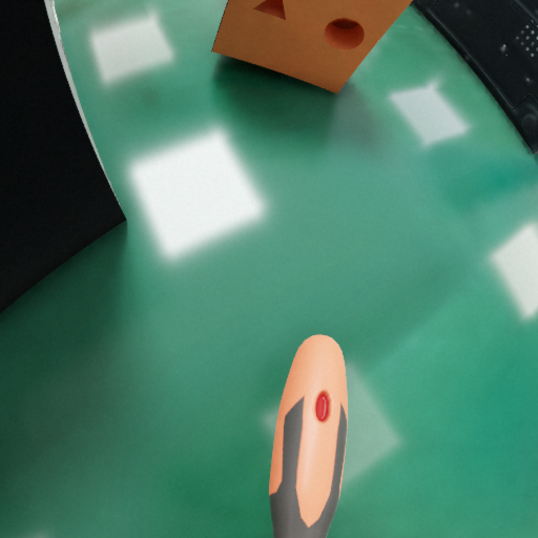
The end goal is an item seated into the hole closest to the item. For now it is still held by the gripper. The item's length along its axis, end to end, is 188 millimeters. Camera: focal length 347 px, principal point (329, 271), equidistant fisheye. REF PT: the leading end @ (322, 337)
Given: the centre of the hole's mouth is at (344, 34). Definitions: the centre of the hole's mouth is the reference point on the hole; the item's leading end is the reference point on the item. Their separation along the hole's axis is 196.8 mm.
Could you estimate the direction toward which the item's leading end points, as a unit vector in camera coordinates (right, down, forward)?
[0.09, -0.79, 0.61]
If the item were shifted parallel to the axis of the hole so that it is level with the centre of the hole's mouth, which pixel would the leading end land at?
(340, 34)
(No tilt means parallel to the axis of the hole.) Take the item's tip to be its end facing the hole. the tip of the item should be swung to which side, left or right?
left
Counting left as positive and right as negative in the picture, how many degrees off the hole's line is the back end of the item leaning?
3°
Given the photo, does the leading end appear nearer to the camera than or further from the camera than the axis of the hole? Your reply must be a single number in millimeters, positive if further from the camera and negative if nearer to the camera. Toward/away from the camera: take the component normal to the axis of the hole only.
-0.1
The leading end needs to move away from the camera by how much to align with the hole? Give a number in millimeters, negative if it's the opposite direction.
0.1
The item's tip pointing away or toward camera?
away
